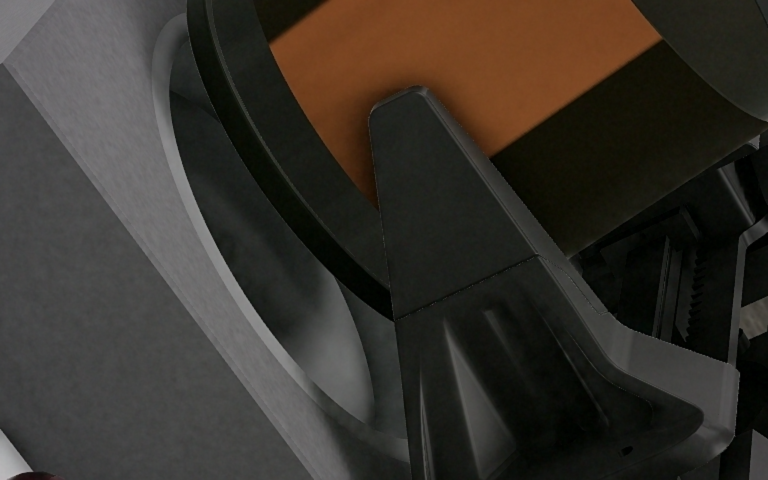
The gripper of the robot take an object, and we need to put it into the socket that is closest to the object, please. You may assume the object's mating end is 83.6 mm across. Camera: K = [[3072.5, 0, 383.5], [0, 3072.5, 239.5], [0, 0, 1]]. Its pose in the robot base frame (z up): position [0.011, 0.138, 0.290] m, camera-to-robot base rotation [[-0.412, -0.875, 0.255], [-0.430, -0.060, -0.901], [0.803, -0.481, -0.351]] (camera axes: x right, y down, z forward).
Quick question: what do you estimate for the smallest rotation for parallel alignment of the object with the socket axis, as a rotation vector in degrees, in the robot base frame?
[1, -4, 0]
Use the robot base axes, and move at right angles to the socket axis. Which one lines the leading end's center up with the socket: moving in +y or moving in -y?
-y
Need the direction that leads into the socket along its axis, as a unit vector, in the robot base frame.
[0.00, 0.00, -1.00]
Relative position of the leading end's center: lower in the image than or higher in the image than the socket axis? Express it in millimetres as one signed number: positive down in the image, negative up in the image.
-11.4
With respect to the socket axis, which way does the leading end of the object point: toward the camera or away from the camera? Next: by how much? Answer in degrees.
Away, 0.2°
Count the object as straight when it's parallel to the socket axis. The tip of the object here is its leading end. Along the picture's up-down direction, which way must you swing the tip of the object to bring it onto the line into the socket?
Upward
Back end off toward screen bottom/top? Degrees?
Toward screen top, 3.8°
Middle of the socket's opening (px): (314, 234)
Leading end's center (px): (334, 150)
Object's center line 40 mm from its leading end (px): (501, 29)
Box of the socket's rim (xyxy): [170, 35, 449, 439]
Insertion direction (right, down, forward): [-0.80, 0.48, 0.35]
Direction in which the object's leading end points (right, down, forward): [-0.77, 0.54, 0.36]
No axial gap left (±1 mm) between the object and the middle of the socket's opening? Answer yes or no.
No
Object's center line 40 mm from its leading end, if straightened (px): (510, 42)
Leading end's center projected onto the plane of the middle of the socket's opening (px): (286, 179)
